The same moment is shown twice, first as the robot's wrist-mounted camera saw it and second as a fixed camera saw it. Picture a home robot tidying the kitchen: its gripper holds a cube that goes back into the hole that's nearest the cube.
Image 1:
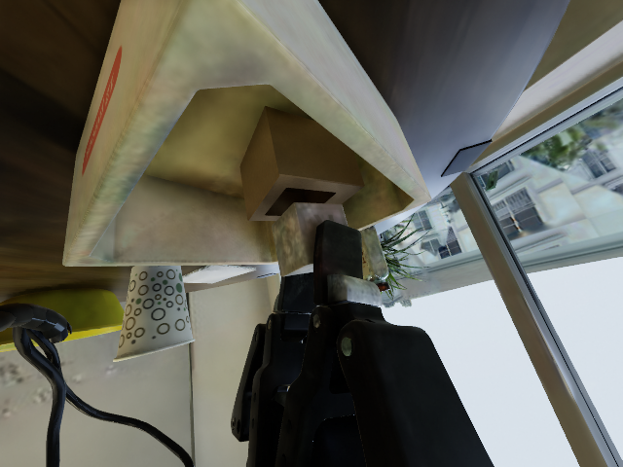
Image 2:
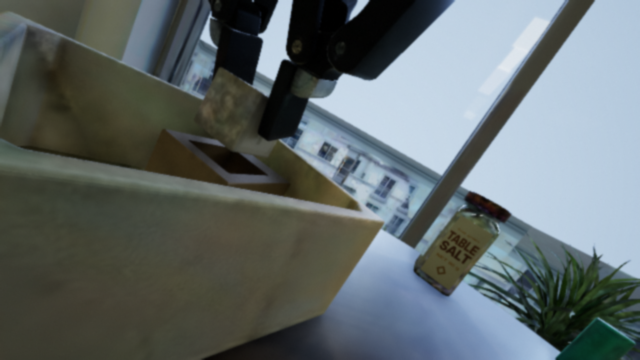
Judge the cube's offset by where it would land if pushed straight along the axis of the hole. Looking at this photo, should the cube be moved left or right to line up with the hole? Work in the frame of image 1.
It should be moved left.

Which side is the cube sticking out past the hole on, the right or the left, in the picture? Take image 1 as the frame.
right

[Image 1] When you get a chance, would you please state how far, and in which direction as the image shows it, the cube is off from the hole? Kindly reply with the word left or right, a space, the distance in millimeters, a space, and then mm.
right 2.0 mm

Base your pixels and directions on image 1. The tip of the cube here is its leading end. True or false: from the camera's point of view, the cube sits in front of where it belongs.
True
